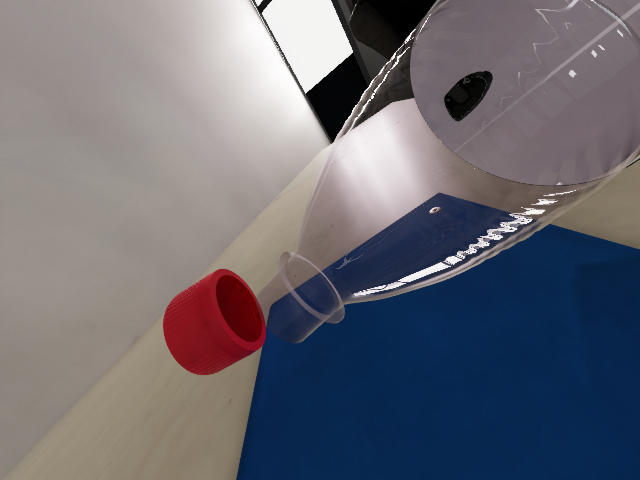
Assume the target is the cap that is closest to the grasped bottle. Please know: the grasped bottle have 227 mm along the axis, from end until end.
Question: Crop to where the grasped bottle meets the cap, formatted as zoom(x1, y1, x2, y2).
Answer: zoom(190, 170, 490, 470)
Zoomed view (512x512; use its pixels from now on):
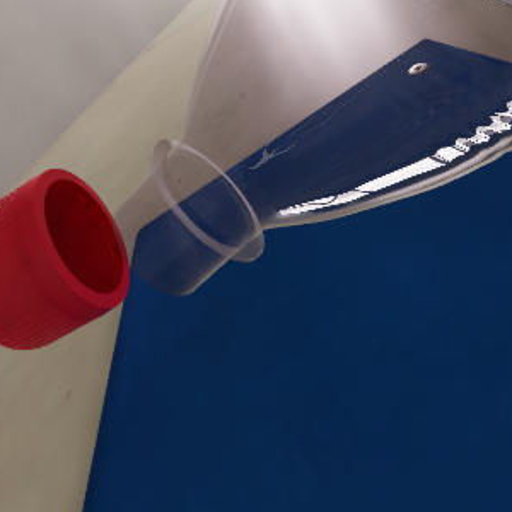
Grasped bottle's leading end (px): (159, 243)
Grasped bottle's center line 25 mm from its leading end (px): (235, 169)
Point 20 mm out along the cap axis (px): (169, 184)
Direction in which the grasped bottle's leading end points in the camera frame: [-0.68, 0.70, 0.21]
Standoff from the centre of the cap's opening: 0.010 m
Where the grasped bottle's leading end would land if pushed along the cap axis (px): (119, 266)
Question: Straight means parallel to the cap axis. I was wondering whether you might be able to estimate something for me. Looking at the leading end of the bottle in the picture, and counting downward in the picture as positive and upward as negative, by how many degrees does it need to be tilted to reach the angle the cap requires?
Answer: -13°
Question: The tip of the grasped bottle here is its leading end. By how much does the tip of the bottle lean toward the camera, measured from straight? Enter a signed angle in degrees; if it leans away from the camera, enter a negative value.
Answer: -16°
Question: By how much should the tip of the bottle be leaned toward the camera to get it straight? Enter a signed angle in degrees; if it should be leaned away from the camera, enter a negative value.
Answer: 16°
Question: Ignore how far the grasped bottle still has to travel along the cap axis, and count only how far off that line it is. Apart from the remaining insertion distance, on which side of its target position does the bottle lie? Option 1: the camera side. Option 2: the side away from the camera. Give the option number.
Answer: 2
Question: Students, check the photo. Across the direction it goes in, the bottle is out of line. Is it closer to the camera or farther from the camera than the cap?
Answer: Farther
